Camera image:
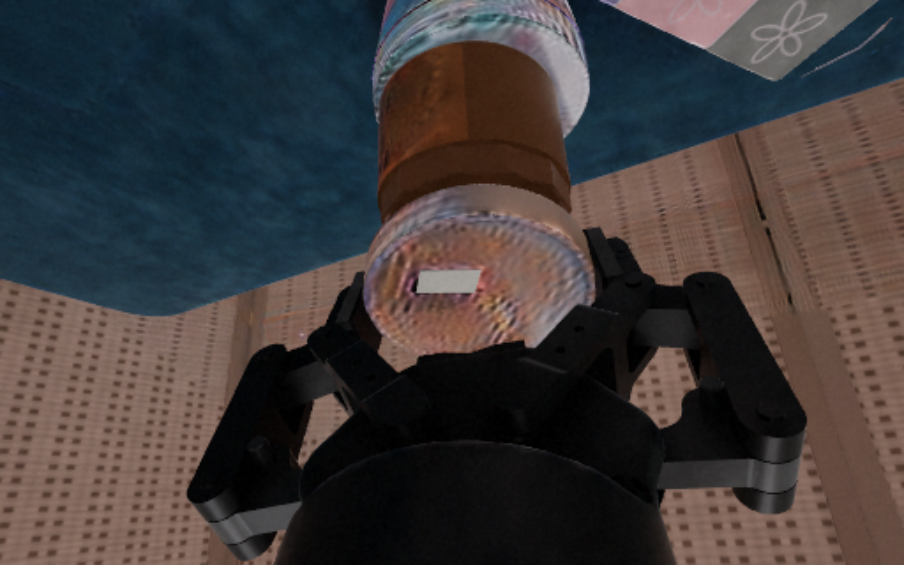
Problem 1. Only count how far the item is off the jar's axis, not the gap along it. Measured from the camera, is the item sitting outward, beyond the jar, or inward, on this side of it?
Inward
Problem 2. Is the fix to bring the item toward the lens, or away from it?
Away from the lens, 4.3 mm.
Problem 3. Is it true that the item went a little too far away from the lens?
No
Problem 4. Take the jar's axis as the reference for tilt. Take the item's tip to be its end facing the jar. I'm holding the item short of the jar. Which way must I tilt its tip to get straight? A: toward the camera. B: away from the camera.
A
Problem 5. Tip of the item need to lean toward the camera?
Yes
